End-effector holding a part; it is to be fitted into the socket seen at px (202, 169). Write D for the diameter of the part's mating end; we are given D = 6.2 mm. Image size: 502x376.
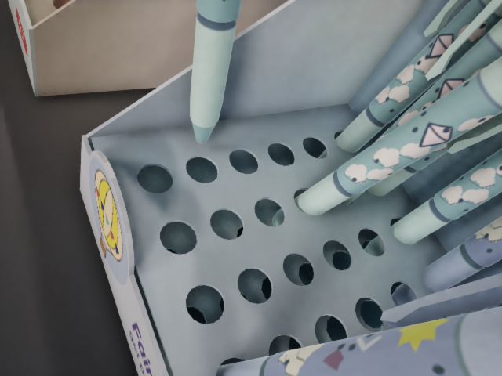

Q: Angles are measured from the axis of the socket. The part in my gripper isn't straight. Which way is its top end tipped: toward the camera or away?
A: Toward the camera.
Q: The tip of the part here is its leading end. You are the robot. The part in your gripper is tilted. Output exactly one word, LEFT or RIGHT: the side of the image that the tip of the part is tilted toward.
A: RIGHT
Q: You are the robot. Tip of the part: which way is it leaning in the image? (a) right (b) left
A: a
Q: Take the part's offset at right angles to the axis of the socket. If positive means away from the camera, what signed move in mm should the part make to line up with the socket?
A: -7.5 mm
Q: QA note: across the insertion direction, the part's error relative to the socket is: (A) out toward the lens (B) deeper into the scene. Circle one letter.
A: B
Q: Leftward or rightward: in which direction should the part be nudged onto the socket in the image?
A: Rightward
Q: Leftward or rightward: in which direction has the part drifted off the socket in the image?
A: Leftward
